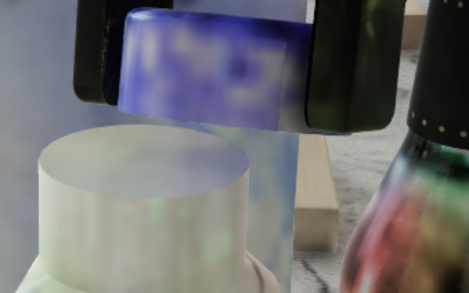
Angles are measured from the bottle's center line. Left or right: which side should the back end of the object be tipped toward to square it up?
Left
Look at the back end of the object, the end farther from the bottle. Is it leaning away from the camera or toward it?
Away
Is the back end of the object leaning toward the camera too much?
No
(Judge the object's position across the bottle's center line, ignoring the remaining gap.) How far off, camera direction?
4.7 mm too close to the camera.
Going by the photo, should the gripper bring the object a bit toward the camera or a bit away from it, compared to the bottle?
A bit away from the camera, 4.7 mm.
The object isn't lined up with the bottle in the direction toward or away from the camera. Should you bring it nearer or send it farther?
Farther
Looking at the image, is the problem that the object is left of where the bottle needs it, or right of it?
It's right of it.
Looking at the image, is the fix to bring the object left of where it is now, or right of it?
The fix is to bring it left.
